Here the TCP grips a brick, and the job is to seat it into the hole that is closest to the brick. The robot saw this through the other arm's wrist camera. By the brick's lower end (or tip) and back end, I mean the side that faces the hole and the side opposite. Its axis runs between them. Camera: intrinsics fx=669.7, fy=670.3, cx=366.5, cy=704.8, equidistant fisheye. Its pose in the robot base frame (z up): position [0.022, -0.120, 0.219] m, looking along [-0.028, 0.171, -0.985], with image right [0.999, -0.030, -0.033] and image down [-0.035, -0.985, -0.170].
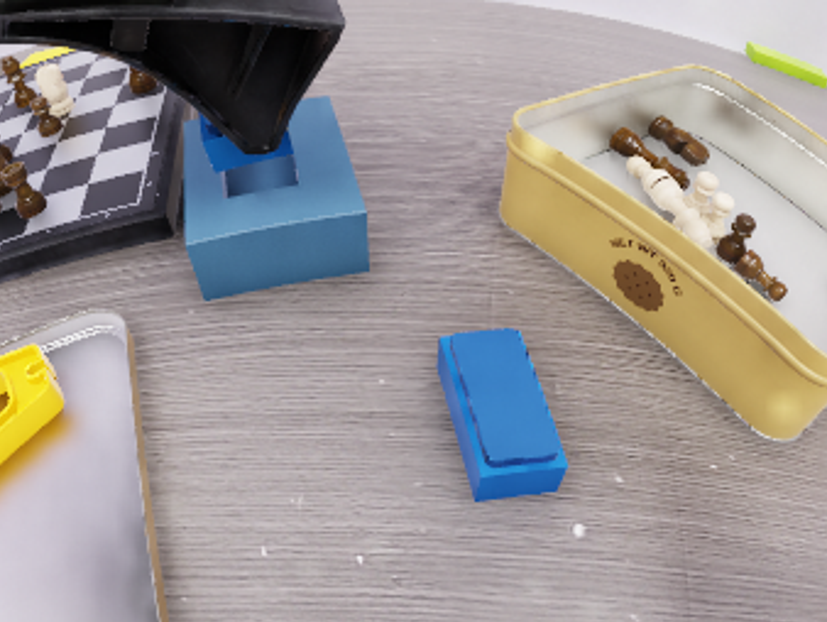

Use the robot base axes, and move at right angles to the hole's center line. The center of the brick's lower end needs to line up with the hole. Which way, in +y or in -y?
+y
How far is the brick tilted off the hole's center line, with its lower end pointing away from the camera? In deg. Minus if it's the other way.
10
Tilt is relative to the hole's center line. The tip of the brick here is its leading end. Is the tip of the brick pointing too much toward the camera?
No
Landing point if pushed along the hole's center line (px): [256, 168]
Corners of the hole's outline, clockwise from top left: [218, 130], [285, 117], [300, 184], [223, 199]
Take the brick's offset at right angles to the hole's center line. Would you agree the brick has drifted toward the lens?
Yes
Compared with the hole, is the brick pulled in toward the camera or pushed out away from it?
Pulled in
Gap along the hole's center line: 29.2 mm
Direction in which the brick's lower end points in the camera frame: [0.07, -0.02, 1.00]
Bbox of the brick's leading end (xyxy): [204, 70, 294, 173]
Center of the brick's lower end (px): [246, 118]
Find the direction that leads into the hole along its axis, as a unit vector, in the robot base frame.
[0.00, 0.00, -1.00]
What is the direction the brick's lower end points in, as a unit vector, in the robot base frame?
[0.05, 0.18, -0.98]
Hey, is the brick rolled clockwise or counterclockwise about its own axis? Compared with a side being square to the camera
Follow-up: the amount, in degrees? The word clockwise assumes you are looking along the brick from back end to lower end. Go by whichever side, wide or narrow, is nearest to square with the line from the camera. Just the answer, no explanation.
Clockwise, 4°
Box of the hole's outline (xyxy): [218, 117, 300, 199]
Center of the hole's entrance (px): [256, 154]
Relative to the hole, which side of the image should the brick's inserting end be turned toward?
Left
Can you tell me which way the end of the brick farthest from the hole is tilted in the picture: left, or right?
Left
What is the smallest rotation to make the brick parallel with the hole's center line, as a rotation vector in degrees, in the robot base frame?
[-11, 3, 0]
